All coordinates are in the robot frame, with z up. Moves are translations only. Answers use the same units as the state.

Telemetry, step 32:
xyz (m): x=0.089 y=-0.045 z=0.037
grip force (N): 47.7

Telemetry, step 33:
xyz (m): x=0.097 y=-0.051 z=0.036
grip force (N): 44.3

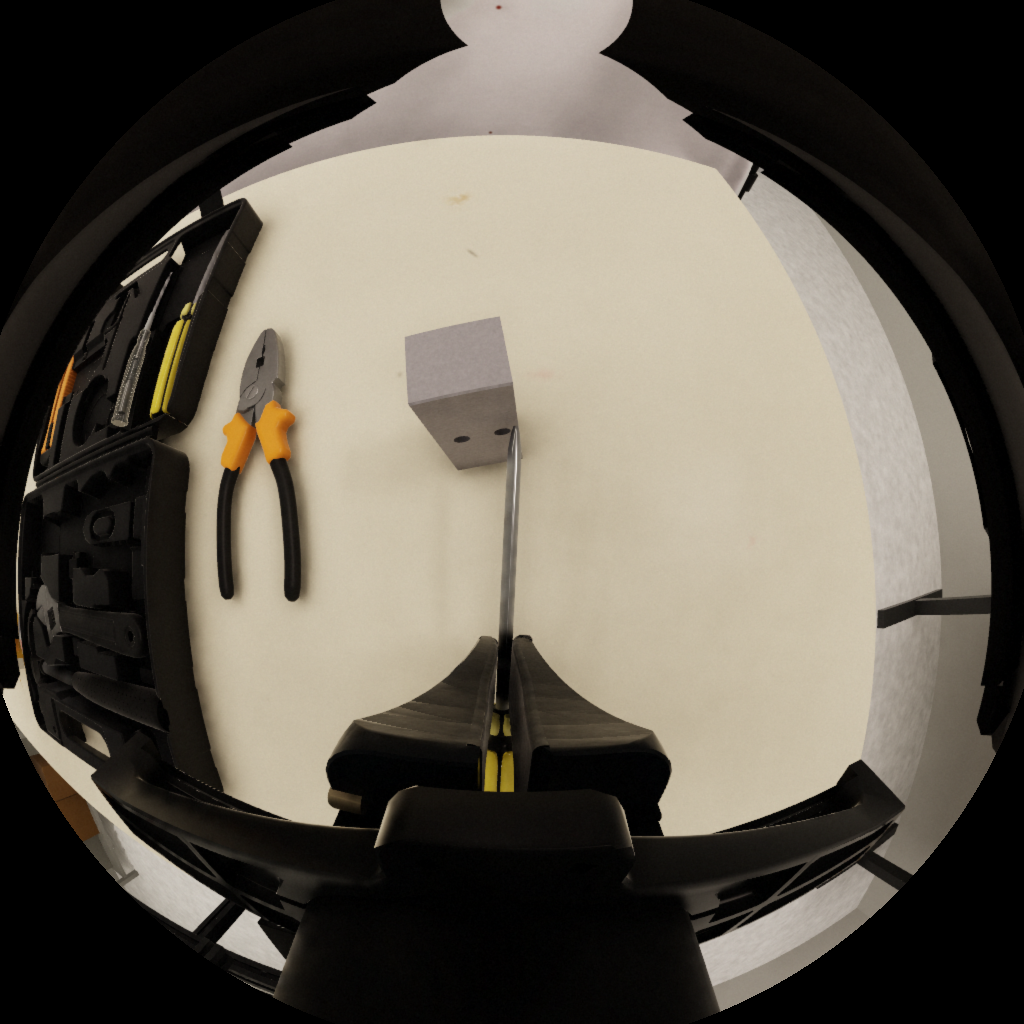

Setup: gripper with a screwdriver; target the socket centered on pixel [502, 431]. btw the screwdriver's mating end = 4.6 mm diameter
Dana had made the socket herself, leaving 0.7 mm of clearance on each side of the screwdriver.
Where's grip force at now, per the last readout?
44.3 N
